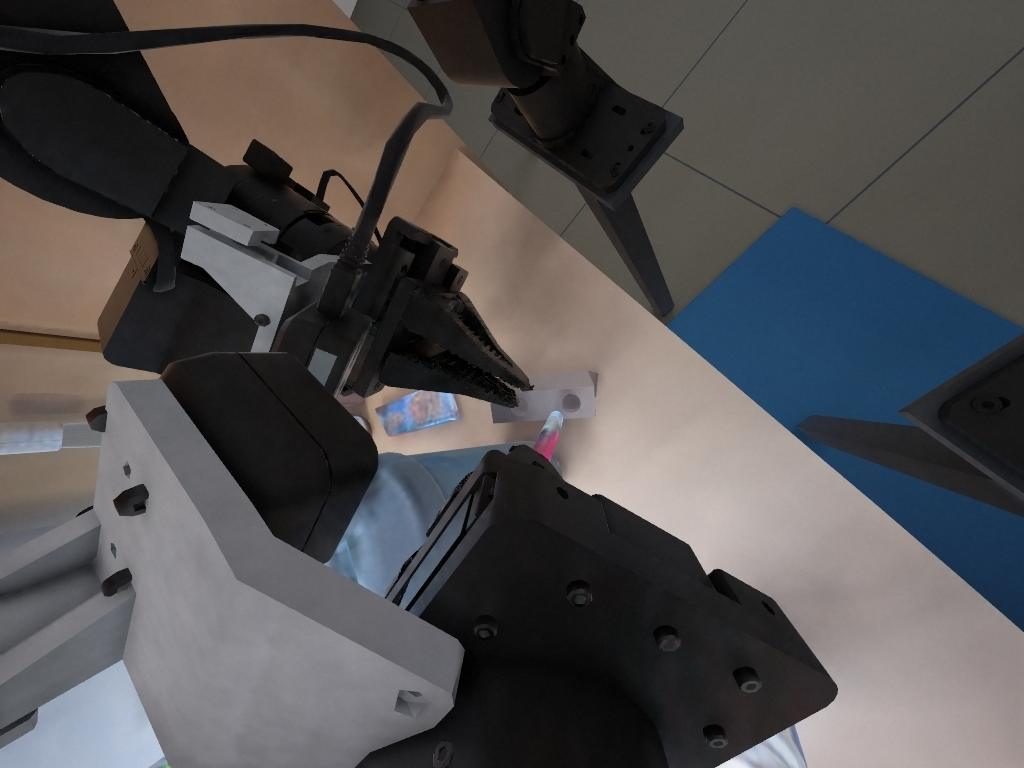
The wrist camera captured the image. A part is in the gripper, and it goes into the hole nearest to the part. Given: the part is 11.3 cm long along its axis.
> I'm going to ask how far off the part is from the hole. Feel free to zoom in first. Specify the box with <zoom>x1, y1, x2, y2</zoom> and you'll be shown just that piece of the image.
<zoom>510, 370, 610, 470</zoom>
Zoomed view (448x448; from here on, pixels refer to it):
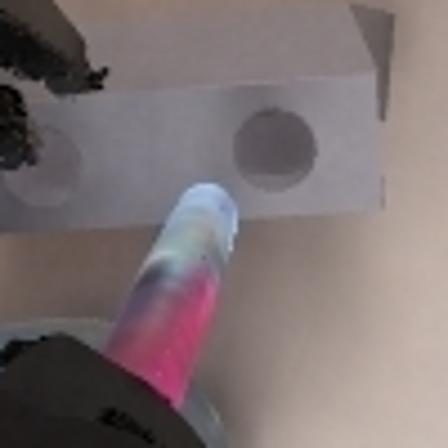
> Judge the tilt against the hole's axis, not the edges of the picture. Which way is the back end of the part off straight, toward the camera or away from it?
Toward the camera, by 8°.
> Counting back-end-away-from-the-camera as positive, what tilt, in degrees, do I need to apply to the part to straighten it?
8 degrees
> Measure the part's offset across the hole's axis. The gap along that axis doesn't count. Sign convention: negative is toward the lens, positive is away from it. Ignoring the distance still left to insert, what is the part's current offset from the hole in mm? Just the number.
4.9
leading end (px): [215, 195]
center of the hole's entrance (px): [274, 150]
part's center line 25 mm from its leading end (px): [195, 245]
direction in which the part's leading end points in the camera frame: [0.26, -0.21, 0.94]
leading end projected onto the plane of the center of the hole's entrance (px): [214, 184]
